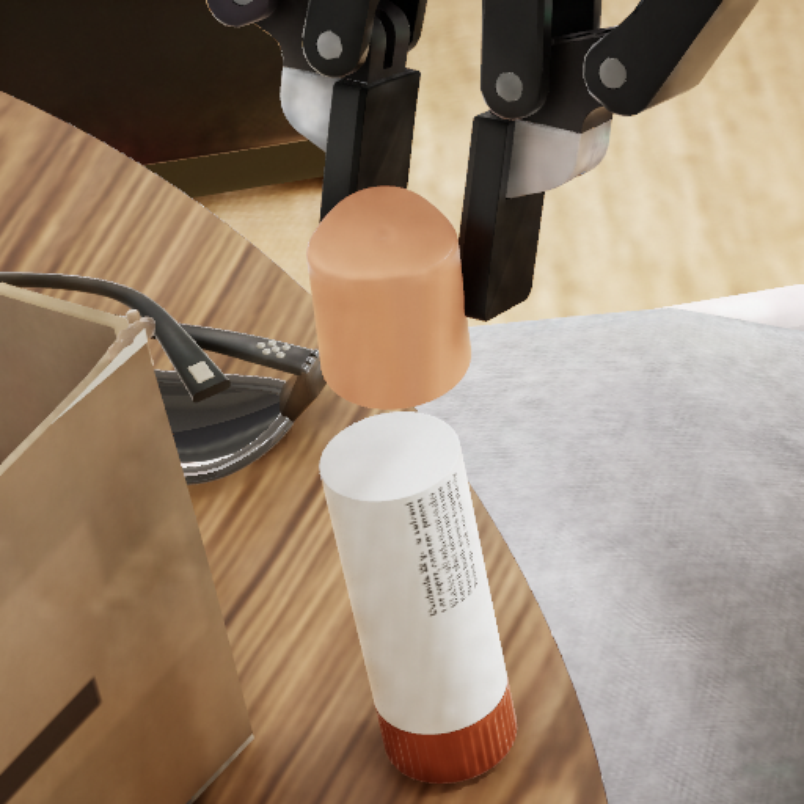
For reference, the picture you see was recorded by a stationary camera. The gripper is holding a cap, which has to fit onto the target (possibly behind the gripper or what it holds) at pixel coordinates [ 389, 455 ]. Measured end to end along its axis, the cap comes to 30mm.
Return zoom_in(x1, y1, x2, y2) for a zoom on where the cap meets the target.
zoom_in(190, 180, 630, 620)
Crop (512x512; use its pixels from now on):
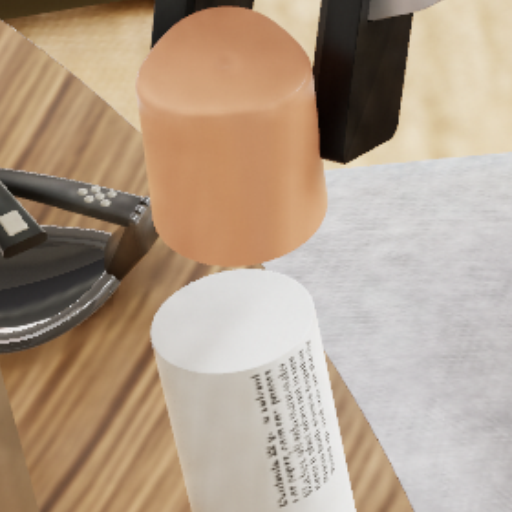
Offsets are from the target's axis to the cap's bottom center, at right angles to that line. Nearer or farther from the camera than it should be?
nearer
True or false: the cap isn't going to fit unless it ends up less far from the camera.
False
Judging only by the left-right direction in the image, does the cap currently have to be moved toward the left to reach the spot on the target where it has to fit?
Yes
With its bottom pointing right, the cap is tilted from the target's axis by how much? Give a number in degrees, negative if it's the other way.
-3.9
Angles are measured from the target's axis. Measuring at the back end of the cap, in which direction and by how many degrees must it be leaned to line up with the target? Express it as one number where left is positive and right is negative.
+3.9°
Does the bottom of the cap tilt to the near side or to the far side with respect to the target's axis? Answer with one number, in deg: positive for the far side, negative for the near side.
5.8
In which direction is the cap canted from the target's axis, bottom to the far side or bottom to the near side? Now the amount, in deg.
5.8° to the far side
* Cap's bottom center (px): (240, 208)
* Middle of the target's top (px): (232, 319)
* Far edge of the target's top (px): (221, 270)
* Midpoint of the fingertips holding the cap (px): (271, 126)
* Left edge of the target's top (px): (149, 337)
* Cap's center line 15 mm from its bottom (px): (231, 135)
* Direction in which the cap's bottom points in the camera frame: [0.09, 0.74, 0.67]
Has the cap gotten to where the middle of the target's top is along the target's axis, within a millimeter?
No
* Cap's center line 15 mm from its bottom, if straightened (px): (223, 131)
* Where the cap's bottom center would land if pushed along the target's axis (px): (264, 319)
